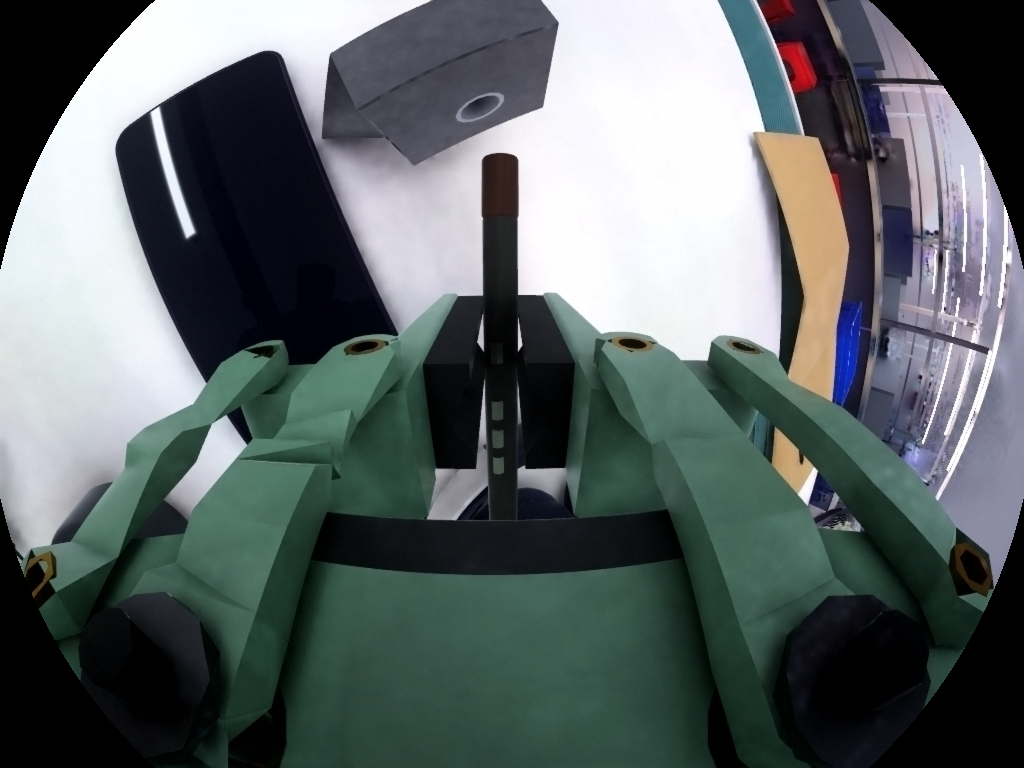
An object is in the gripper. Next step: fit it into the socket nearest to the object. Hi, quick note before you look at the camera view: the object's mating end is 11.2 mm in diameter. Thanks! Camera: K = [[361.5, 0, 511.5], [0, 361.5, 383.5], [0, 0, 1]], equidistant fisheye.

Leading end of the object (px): (500, 157)
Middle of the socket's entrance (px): (480, 107)
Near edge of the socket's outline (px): (475, 99)
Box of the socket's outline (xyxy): [460, 95, 499, 119]
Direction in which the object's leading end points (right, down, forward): [0.00, -0.96, -0.28]
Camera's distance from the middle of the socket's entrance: 12.3 cm
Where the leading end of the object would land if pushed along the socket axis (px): (473, 110)

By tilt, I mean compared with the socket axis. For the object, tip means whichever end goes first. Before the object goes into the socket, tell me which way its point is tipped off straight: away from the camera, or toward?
Away

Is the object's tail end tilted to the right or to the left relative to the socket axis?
Left

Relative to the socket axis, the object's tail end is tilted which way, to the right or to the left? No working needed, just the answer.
Left
